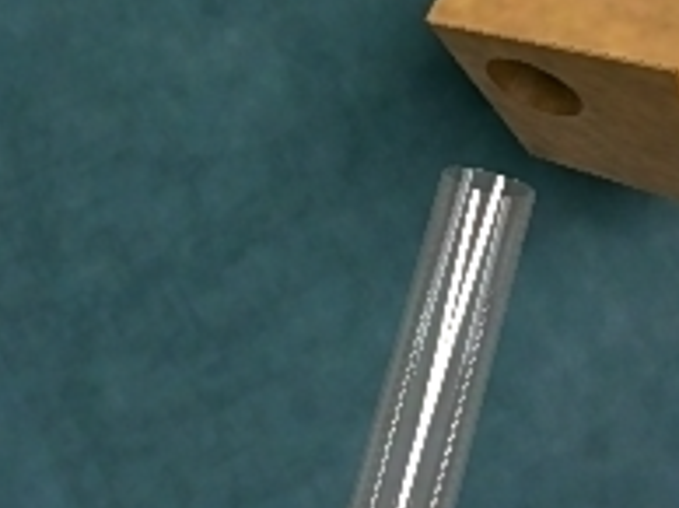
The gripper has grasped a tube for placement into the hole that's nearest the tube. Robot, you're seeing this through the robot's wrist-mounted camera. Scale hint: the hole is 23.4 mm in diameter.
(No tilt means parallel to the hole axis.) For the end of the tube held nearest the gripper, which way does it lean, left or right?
right

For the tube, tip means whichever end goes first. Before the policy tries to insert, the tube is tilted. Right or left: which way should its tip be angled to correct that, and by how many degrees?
Right, 11.9 degrees

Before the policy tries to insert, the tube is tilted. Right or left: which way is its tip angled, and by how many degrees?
Left, 11.9 degrees
